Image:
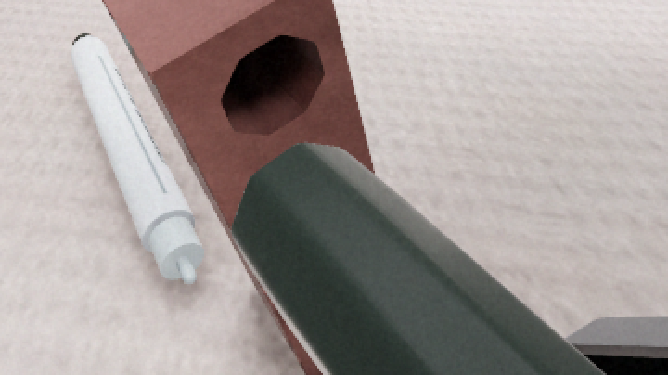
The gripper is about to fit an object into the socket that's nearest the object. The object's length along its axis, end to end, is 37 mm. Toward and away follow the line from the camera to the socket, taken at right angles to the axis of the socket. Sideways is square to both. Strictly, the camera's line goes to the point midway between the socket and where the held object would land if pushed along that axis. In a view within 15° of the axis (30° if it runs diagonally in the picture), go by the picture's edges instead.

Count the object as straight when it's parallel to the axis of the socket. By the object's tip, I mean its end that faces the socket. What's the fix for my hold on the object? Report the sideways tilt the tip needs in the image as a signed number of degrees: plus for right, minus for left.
5°

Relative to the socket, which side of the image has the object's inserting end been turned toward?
Left

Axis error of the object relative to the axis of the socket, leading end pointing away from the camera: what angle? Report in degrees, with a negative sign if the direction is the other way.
8

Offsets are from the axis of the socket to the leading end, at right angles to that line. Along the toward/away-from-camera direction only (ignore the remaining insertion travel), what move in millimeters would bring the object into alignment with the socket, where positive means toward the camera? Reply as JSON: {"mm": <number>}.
{"mm": -5}

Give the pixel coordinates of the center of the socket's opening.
(274, 87)

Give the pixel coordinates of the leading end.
(296, 206)

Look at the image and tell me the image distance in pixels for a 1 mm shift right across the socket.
6.9

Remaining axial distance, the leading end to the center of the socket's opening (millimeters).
19 mm

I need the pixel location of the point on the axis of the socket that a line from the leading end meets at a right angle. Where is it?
(365, 182)

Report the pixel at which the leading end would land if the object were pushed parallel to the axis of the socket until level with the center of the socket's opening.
(216, 101)

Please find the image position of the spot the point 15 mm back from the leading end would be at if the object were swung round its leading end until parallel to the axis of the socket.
(397, 340)

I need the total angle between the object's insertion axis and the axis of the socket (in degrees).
9 degrees
